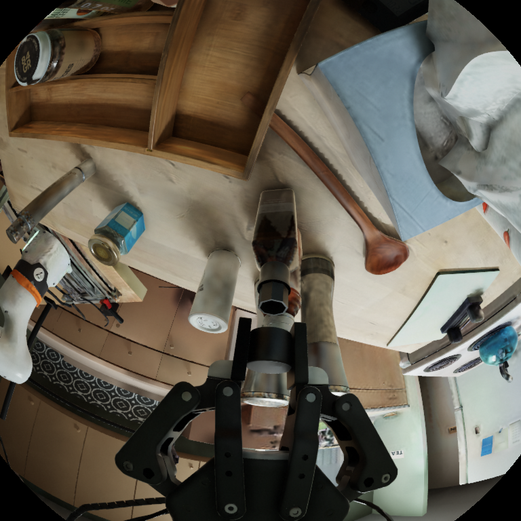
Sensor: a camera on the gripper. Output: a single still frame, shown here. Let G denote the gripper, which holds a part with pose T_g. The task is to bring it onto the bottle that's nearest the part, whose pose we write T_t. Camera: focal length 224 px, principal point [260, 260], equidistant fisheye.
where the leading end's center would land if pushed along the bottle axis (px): [273, 298]
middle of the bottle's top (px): [272, 307]
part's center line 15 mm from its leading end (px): [268, 359]

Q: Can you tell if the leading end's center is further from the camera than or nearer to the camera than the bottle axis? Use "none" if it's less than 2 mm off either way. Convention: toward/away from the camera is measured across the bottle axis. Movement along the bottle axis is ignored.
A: nearer

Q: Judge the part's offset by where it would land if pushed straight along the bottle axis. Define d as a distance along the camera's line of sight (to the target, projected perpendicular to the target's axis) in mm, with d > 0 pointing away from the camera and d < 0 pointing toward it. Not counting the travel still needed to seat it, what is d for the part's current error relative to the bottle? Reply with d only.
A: -12.0
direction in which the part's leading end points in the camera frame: [0.09, -0.72, 0.69]
